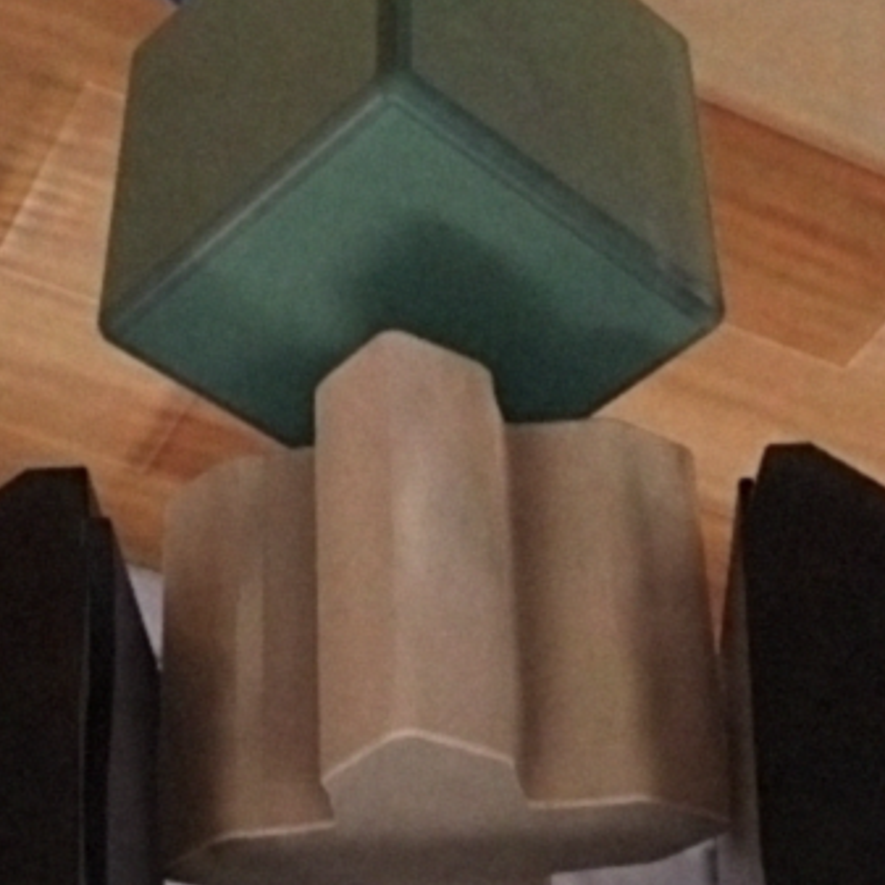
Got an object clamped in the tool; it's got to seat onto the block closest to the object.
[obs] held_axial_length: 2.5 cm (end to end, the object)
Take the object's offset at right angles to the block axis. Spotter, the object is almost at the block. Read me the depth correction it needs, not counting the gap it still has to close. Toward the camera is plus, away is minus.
+5.1 mm
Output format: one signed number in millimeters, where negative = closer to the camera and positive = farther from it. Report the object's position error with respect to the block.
5.1
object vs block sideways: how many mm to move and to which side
0.9 mm, left
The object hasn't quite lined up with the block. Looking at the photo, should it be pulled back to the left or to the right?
It should be pulled back to the left.
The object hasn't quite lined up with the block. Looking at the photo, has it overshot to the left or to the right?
It has overshot to the right.
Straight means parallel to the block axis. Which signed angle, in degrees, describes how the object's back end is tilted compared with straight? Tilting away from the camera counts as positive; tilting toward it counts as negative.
+10.9°
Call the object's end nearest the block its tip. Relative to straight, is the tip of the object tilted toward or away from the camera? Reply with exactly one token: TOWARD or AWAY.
TOWARD
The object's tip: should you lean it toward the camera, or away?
away
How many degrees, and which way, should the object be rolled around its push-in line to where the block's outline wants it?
5.8° clockwise.
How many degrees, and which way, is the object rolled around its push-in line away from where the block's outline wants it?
5.8° counterclockwise.
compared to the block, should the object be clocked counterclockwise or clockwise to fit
clockwise
